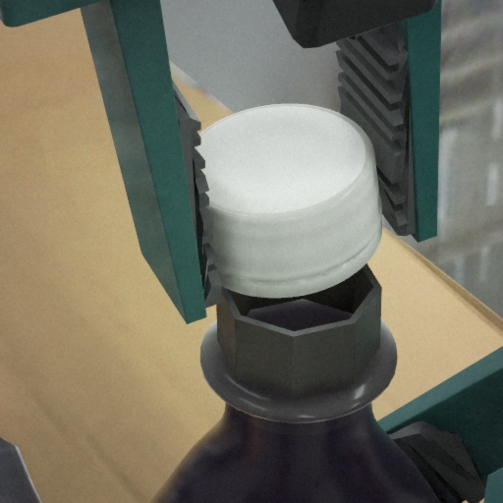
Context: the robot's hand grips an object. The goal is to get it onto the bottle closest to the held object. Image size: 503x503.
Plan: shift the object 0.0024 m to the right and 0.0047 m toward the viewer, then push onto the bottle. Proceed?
Not yet. Swing the object's tail end 6.1 degrees to the right and 2.5 degrees away from the viewer, pivoting on its leading end. Then make that move, and guide it straight on.
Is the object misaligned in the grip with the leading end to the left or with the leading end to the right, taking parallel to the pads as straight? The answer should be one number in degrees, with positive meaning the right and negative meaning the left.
+0.7
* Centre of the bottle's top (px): [297, 283]
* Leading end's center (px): [286, 236]
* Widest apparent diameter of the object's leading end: 193 px
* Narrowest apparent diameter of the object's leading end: 120 px
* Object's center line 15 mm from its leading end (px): [278, 173]
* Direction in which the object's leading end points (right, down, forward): [0.11, 0.77, 0.63]
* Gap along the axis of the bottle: 0.0077 m
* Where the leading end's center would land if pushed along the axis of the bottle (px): [285, 268]
